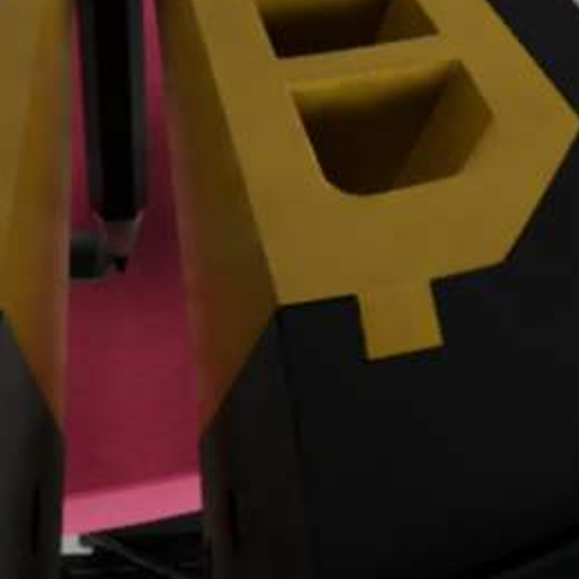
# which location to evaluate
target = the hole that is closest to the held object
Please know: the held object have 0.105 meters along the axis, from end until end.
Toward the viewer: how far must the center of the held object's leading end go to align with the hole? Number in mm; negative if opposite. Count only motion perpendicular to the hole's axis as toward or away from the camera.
-6

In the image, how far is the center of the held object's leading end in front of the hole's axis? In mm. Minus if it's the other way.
6

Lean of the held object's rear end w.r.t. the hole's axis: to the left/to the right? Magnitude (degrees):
Left, 8°

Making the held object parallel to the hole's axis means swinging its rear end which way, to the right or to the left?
Right

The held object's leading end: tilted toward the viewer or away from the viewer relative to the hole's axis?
Toward

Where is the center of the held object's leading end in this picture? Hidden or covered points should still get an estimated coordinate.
[121, 270]

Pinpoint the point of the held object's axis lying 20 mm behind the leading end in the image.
[116, 164]

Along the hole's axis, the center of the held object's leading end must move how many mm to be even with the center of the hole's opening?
9 mm

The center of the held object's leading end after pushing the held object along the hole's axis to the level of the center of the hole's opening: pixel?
[115, 294]
